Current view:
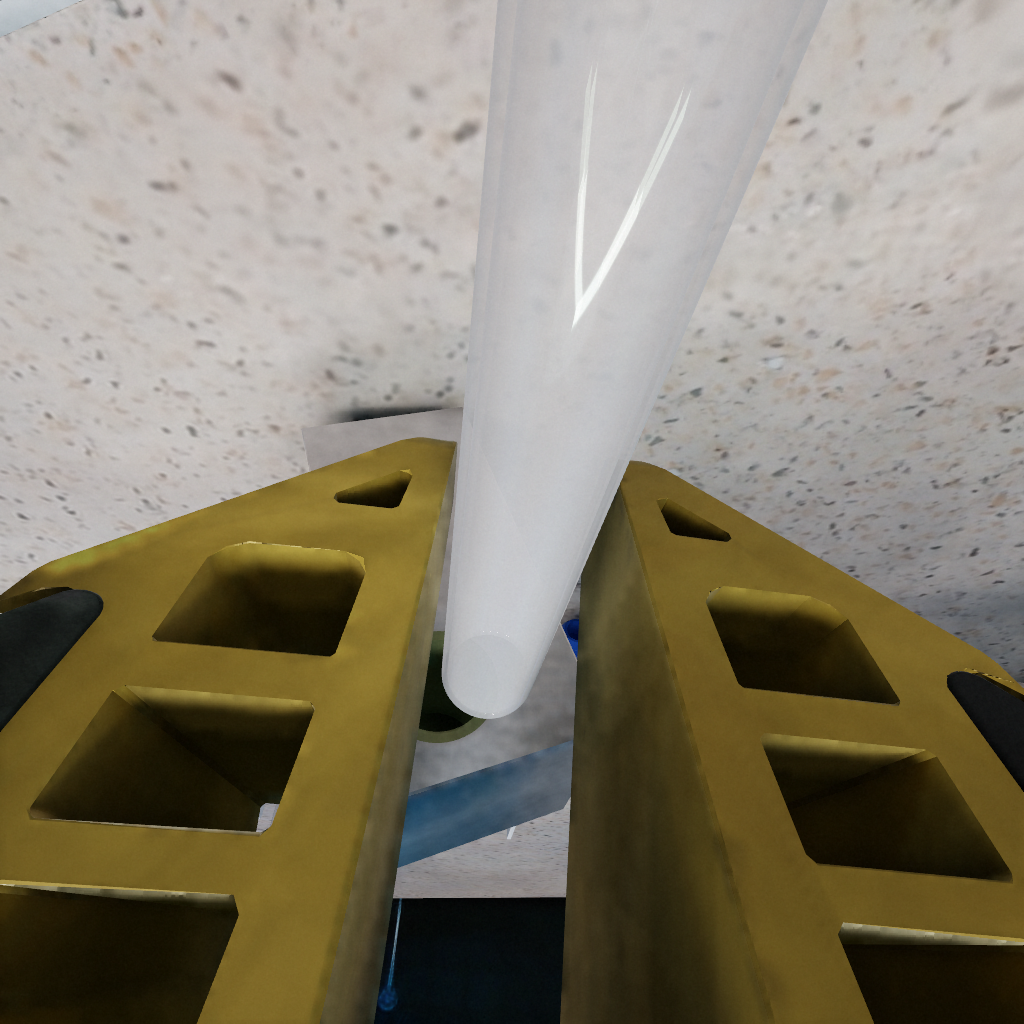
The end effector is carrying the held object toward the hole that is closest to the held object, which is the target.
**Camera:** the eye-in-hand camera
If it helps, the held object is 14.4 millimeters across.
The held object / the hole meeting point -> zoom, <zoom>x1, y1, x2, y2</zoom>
<zoom>310, 420, 740, 850</zoom>
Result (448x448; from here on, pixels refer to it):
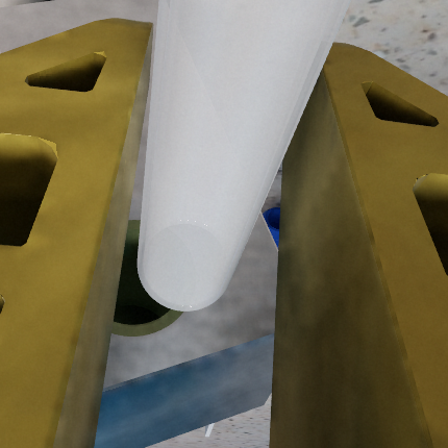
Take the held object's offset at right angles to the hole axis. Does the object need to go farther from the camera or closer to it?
Farther from the camera, by 4.2 mm.
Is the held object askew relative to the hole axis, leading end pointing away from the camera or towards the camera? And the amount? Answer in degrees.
Away, 6.0°
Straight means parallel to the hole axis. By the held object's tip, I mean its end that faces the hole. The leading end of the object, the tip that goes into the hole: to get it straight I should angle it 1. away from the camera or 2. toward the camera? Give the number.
2
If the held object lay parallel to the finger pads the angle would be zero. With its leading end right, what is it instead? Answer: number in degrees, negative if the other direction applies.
-0.3
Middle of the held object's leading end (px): (185, 263)
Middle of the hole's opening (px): (134, 274)
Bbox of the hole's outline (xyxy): [82, 229, 184, 324]
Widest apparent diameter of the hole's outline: 103 px
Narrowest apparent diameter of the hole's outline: 95 px
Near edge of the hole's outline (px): (126, 324)
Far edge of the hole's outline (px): (141, 229)
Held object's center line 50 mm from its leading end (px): (236, 59)
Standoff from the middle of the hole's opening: 14.3 mm
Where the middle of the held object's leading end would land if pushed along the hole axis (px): (177, 303)
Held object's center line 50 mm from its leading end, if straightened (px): (232, 17)
